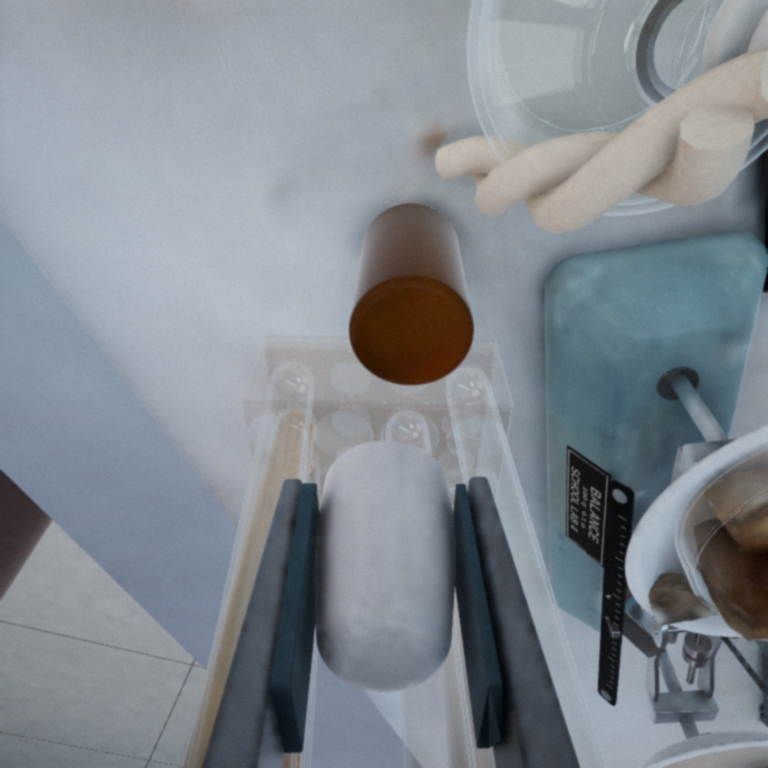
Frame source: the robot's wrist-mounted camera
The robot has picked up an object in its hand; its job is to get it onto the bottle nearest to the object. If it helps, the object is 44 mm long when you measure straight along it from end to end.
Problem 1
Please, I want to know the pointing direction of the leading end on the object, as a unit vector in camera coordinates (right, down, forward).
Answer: [0.02, -0.53, 0.85]

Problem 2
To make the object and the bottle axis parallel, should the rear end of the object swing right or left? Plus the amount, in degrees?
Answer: 0 degrees

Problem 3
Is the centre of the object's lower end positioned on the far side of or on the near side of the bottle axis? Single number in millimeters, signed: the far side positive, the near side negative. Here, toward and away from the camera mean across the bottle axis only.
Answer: 25.4

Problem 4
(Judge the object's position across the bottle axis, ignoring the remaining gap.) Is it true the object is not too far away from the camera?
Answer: No

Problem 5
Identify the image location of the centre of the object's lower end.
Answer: (386, 488)

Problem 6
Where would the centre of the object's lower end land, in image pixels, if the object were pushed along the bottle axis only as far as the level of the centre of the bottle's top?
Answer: (388, 418)

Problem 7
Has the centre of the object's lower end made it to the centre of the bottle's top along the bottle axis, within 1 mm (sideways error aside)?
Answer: No

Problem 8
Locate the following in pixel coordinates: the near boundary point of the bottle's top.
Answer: (412, 283)

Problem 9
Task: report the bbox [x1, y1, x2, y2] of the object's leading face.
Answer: [325, 439, 448, 532]

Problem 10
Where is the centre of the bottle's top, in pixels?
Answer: (412, 339)

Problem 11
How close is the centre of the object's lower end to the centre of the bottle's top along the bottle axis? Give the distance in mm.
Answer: 26.7 mm

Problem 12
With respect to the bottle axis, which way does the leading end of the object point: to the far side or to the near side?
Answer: Far side

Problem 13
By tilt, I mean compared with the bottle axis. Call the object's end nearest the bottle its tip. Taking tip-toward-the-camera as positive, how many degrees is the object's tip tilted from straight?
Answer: -4 degrees

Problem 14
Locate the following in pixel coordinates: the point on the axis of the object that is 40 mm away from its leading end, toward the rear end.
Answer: (383, 642)
